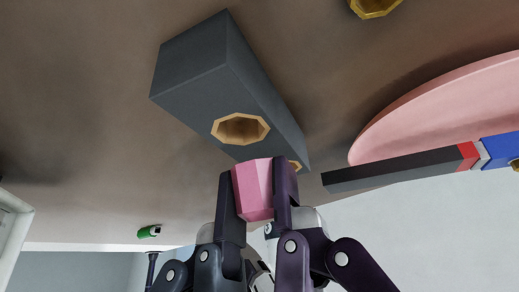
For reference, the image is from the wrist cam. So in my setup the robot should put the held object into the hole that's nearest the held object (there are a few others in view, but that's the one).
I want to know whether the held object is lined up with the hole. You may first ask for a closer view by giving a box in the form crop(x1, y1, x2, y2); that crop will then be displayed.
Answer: crop(170, 60, 360, 250)
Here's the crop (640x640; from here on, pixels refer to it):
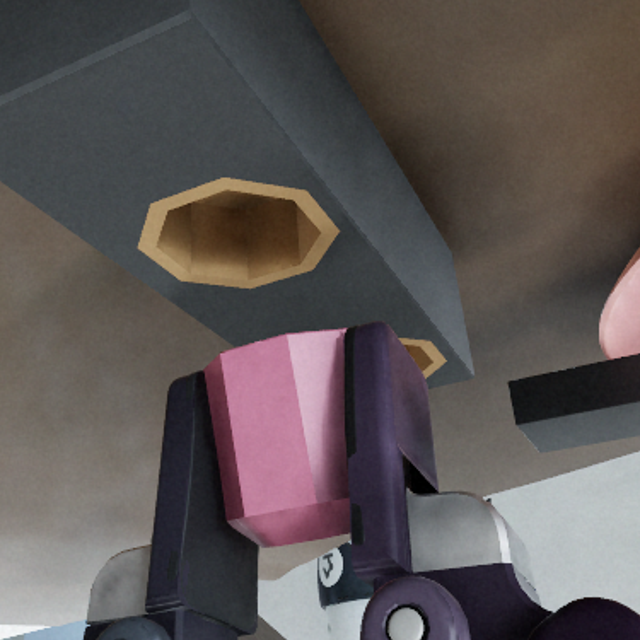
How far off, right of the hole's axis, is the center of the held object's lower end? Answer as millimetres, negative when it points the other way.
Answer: 8.4
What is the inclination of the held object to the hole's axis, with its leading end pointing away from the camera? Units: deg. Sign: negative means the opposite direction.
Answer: -13
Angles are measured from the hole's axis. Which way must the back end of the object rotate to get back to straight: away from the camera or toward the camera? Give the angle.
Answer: Toward the camera, 13°
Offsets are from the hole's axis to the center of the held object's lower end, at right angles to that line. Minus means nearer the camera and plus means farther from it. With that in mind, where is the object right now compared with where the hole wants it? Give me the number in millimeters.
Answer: -5.1 mm
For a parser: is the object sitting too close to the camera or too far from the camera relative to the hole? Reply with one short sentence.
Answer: It is too close to the camera.
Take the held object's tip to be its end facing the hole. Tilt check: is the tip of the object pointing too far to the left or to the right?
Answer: left
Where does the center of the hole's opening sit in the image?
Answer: x=238, y=239
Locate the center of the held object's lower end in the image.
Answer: x=290, y=352
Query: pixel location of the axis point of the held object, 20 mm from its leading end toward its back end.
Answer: x=311, y=472
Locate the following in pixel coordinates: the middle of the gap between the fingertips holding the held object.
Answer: x=296, y=374
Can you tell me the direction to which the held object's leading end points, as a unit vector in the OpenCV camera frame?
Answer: [-0.18, -0.95, 0.28]
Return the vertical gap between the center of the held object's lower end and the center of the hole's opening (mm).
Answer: 26.5
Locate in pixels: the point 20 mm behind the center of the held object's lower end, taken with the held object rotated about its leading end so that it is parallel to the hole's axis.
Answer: x=298, y=469
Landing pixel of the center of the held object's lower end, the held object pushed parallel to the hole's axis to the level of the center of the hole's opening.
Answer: x=282, y=222
